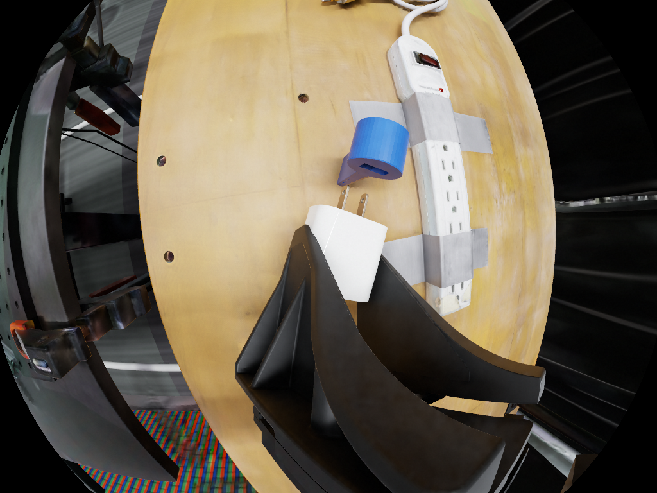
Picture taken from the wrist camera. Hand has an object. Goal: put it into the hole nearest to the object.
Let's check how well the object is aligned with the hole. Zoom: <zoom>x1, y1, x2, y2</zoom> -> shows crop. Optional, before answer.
<zoom>290, 110, 450, 270</zoom>
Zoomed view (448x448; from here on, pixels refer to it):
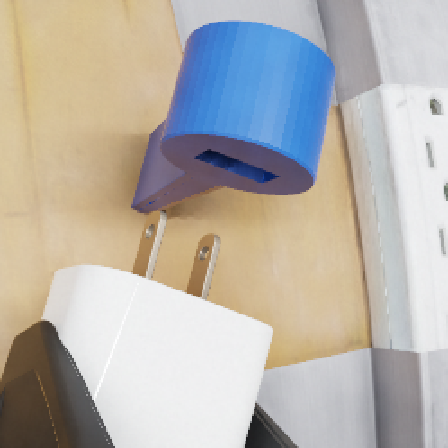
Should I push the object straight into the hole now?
Not yet. Swing the object's back end 4 deg away from the camera, pivoting on its leading end. Twist it 10 deg counterclockwise, as seen from its back end. Shift the object 7 mm right. Then slide it straight in.
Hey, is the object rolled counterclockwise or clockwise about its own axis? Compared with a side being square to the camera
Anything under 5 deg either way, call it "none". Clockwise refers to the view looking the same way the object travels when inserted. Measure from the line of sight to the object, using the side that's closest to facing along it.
Clockwise
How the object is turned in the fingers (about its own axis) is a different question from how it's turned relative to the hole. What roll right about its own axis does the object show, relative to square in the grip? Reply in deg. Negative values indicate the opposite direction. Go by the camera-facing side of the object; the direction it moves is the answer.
-5
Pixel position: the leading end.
(185, 223)
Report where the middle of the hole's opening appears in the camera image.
(236, 166)
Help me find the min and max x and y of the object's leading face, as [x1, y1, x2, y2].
[147, 208, 222, 237]
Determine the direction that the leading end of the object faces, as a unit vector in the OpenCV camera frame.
[0.26, -0.97, 0.02]
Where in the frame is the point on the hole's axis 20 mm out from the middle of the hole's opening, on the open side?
(214, 260)
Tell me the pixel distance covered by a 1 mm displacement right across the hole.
5.0
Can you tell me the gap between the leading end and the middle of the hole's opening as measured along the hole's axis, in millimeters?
14
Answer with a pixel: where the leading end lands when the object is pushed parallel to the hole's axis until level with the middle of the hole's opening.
(201, 158)
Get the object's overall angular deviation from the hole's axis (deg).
4
